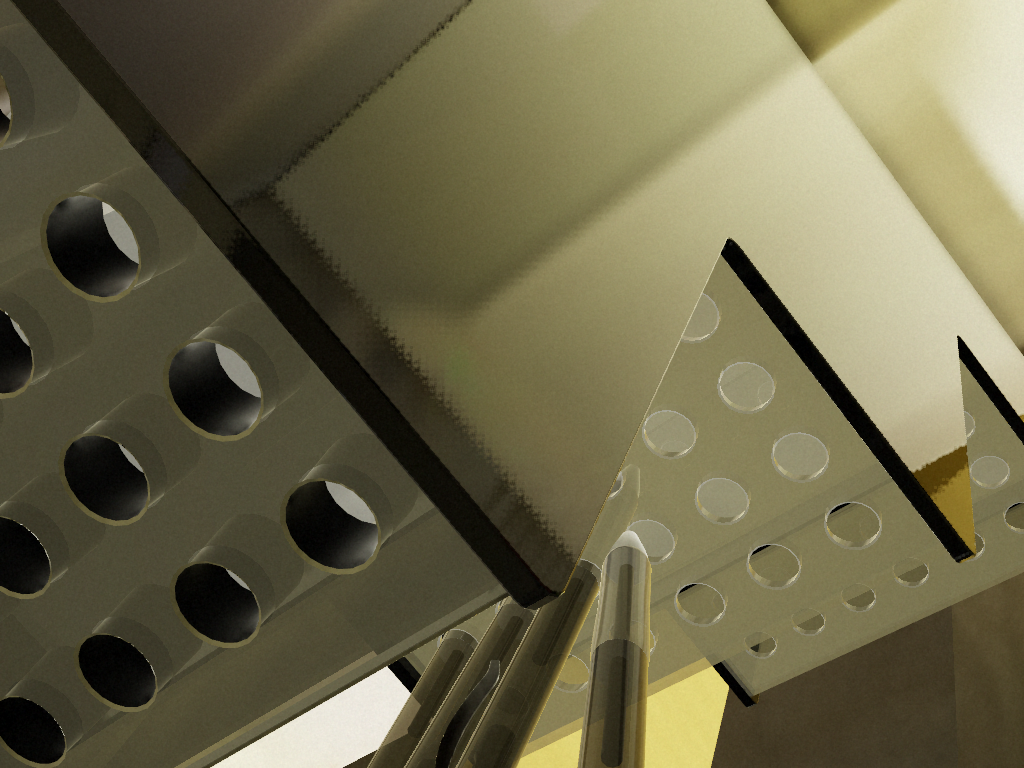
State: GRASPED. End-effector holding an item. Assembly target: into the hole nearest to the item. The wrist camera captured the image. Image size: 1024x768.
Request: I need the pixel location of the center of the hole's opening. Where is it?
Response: [649, 542]

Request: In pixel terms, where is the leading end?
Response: [629, 536]

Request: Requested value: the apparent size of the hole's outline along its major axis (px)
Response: 48 px

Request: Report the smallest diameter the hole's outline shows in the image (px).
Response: 40 px

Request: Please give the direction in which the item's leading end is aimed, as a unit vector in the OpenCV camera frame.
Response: [0.13, -0.31, 0.94]

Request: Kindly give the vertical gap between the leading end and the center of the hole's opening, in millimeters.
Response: 2 mm

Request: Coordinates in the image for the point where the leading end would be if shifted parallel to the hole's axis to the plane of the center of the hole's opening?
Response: [631, 531]

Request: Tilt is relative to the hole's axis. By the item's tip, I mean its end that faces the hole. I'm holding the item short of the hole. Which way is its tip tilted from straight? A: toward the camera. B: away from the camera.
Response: B

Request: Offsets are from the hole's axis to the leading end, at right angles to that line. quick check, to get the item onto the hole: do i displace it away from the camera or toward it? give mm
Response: away from the camera, 1 mm

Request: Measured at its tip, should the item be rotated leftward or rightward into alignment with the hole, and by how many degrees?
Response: Rightward, 8°
